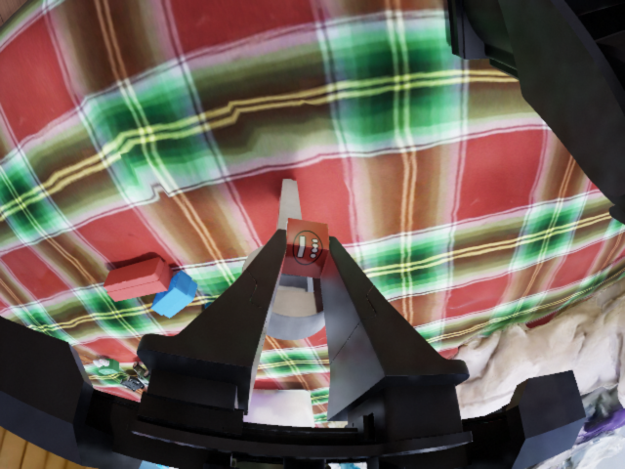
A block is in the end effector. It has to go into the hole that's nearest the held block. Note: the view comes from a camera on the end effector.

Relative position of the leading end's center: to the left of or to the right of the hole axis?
right

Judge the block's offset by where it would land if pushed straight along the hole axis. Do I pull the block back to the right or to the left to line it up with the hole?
left

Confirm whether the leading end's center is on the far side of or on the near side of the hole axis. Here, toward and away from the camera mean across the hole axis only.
far side

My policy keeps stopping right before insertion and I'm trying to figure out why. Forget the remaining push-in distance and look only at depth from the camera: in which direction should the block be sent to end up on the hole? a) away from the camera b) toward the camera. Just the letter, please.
b

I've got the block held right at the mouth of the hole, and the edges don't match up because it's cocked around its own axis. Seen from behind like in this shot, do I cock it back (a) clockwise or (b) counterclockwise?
b

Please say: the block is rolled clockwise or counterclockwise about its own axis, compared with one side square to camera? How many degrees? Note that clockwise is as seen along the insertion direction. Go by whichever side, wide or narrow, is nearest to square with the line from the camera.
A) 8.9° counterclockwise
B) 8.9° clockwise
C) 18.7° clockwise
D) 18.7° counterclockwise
A

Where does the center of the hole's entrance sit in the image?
x=292, y=275

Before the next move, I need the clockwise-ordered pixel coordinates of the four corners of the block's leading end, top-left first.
x=282, y=246, x=319, y=252, x=320, y=279, x=279, y=273

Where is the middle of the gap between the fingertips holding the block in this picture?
x=309, y=238

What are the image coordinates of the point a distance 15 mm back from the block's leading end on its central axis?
x=307, y=237

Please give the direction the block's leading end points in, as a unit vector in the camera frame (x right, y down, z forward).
[-0.20, 0.75, 0.63]

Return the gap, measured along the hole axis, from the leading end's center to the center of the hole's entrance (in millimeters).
5.0 mm

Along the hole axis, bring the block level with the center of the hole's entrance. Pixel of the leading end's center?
x=298, y=269

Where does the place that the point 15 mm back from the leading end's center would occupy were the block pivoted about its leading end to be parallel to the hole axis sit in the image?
x=307, y=237
